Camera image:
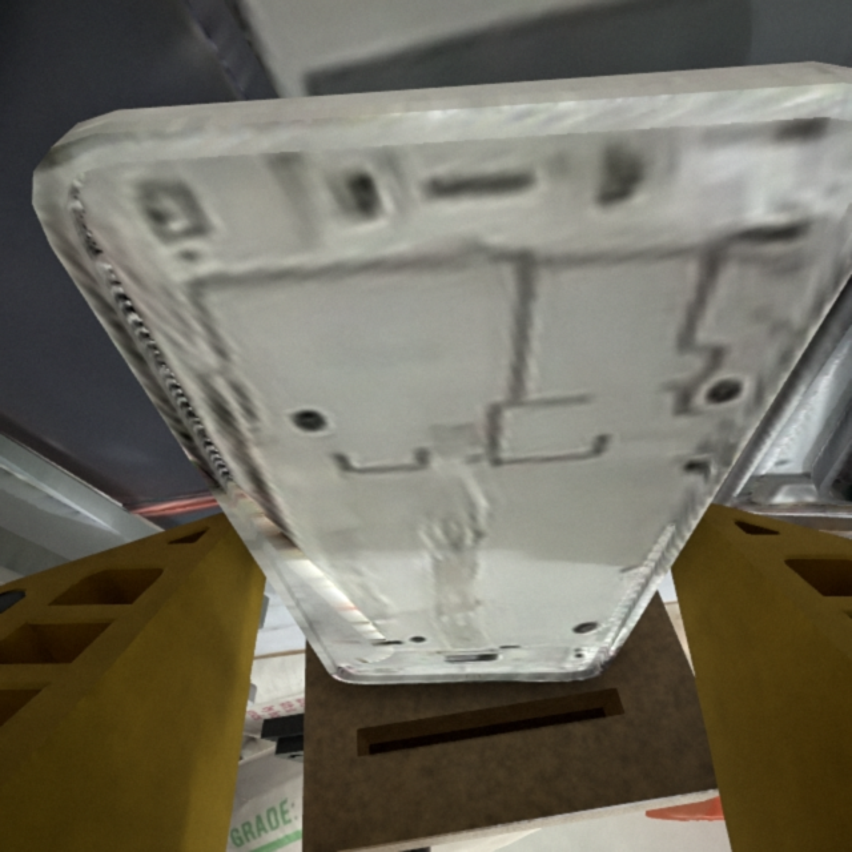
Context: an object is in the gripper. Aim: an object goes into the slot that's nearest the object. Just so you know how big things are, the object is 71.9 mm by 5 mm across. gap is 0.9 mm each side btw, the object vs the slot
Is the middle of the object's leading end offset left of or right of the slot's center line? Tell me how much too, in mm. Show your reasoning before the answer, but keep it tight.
Leading end at (466, 672), slot at (489, 721)
Gap along the axis ≈ 9.1 mm
Pushed straight in, it lands at (467, 681)
Its miss has a component of 20.2 px left
Scale that way ≈ 3.56 px/mm
Offset = 20.2 / 3.56 = 5.7 mm
Final answer: left, 5.7 mm

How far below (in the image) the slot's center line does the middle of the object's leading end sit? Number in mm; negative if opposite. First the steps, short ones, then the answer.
Leading end at (466, 672), slot at (489, 721)
Gap along the axis ≈ 9.1 mm
Pushed straight in, it lands at (467, 681)
Its miss has a component of 40.1 px up in the image
Scale that way ≈ 3.88 px/mm
Offset = 40.1 / 3.88 = 10.3 mm
Final answer: -10.3

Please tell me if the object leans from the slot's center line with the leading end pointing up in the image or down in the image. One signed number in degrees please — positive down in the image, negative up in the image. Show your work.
Leading end at (466, 672)
50 mm back along its center line: (465, 598)
If it were straight, that would be at (461, 600)
The difference has a component of 2.2 px up in the image
At about 4.74 px/mm, that's 2.2 / 4.74 = 0.5 mm
Its back end leans asin(0.5 / 50) = 1° that way, so its leading end points down in the image
Final answer: +1

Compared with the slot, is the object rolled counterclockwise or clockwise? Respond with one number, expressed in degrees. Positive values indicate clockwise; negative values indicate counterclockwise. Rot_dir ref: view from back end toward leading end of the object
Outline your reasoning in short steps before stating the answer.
Across its leading end, its midline runs from (351, 674) to (584, 670)
Matched to the slot, that would run from (350, 690) to (580, 655)
So it's rolled about 7° clockwise
Final answer: +7

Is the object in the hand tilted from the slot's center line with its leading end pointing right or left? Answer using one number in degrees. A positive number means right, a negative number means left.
-1

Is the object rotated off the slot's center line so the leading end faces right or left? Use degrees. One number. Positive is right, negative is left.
-1
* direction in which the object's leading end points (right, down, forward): [0.06, 0.65, 0.76]
